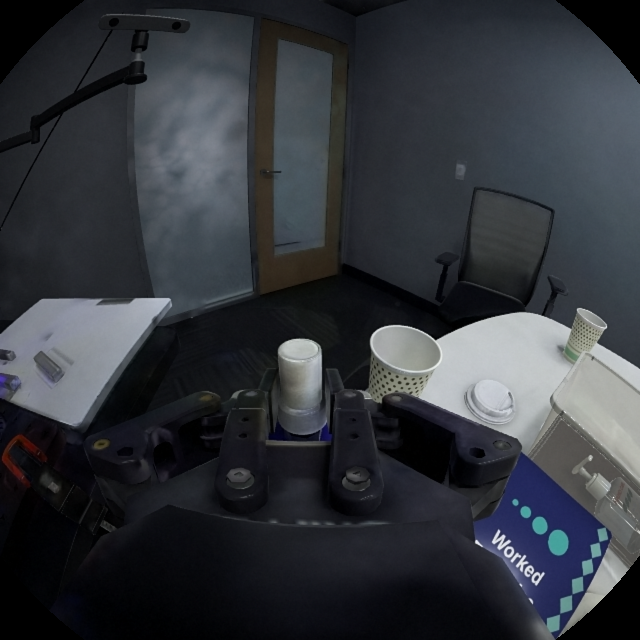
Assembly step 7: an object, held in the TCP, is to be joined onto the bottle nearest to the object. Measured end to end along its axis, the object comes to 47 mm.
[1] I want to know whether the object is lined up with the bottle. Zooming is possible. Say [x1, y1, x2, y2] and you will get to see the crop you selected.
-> [220, 330, 370, 480]
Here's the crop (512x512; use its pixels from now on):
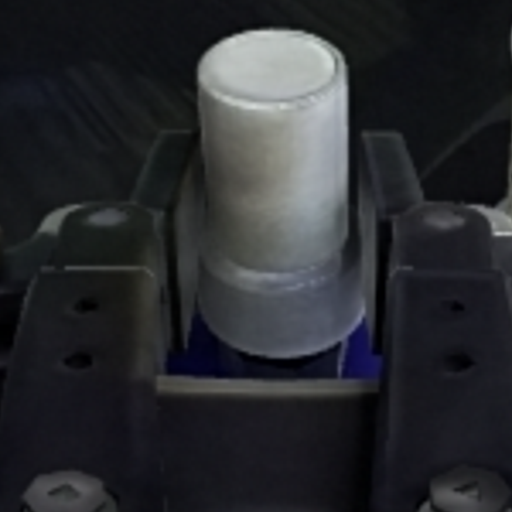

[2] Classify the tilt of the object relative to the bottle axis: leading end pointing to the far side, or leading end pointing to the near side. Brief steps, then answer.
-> Leading end at (283, 296)
30 mm back along its center line: (276, 158)
If it were straight, that would be at (282, 170)
The difference has a component of 12.2 px to the far side
At about 4.48 px/mm, that's 12.2 / 4.48 = 2.7 mm
Its back end leans asin(2.7 / 30) = 5° that way, so its leading end points to the near side
Answer: Near side

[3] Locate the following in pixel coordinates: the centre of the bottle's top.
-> (283, 317)

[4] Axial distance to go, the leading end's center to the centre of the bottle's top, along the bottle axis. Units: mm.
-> 5.6 mm

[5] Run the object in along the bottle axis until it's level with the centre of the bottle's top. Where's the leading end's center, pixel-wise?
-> (283, 316)

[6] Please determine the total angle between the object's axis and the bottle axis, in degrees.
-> 5
